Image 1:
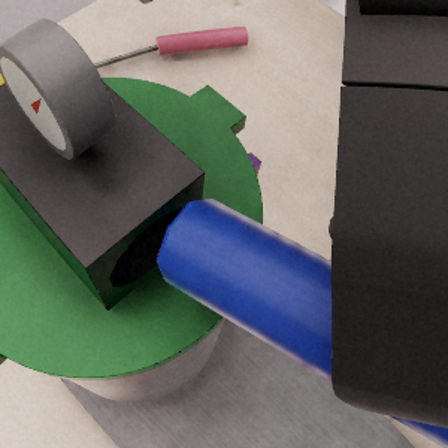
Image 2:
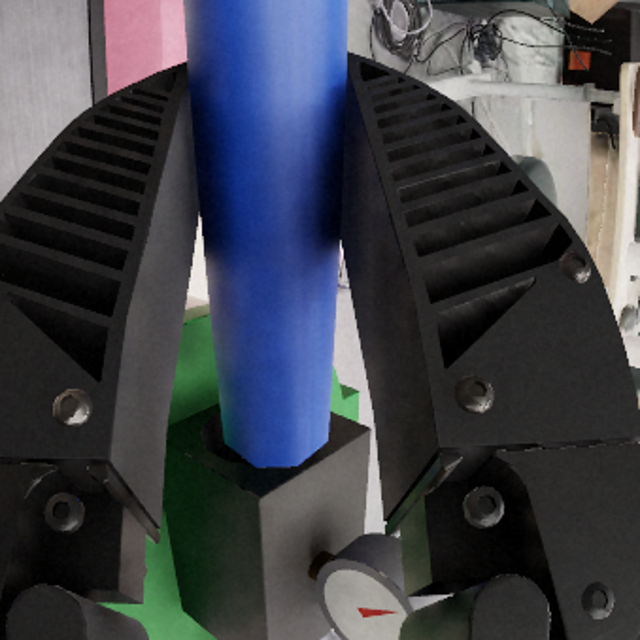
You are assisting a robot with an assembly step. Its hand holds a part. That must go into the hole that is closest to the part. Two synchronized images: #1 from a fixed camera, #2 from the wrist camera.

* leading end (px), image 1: (183, 237)
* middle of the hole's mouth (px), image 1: (151, 248)
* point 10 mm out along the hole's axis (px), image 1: (175, 274)
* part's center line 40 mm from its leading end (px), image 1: (324, 316)
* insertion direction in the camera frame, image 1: [-0.68, -0.69, 0.23]
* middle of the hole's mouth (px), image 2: (261, 431)
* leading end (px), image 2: (276, 430)
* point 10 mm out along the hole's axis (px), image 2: (260, 394)
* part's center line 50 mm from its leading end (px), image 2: (271, 224)
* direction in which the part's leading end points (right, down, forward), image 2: [0.02, 0.75, 0.66]
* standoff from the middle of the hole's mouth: 6.9 mm
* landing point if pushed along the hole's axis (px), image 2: (276, 457)
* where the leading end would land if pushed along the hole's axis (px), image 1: (165, 219)
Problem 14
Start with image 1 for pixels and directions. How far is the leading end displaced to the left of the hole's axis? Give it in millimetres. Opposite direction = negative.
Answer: -8.2
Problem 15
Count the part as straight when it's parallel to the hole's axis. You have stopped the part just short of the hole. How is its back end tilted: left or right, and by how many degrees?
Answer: Right, 14°
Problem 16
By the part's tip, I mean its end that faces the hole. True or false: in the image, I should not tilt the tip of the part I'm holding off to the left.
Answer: True
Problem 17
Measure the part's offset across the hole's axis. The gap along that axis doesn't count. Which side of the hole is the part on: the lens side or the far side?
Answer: the lens side
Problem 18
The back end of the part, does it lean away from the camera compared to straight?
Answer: No
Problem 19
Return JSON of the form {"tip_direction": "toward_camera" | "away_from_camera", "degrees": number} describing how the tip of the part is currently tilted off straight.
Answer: {"tip_direction": "away_from_camera", "degrees": 8}
